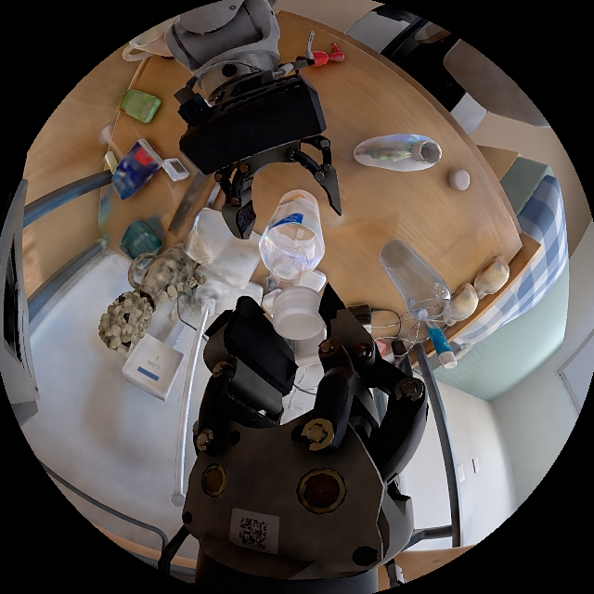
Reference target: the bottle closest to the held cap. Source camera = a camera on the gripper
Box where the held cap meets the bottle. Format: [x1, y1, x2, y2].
[240, 250, 350, 360]
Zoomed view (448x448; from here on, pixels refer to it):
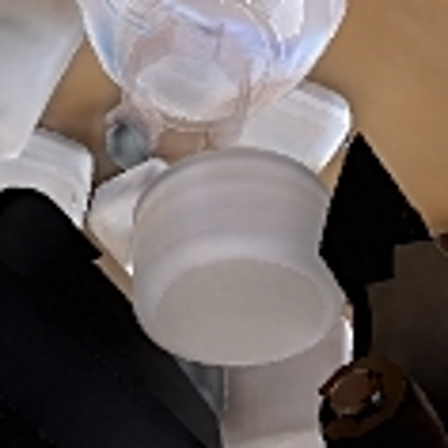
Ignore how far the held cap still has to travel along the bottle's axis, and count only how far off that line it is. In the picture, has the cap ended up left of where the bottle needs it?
No
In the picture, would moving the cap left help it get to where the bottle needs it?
Yes
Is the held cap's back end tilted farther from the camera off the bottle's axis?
yes
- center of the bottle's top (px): x=183, y=105
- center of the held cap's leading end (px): x=234, y=219
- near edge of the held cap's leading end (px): x=248, y=145
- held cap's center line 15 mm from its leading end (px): x=239, y=300
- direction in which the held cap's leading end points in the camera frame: [-0.05, -0.71, 0.70]
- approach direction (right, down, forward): [0.05, -0.61, 0.79]
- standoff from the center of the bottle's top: 33 mm
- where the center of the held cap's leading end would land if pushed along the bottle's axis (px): x=243, y=102
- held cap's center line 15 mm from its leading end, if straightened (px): x=229, y=289
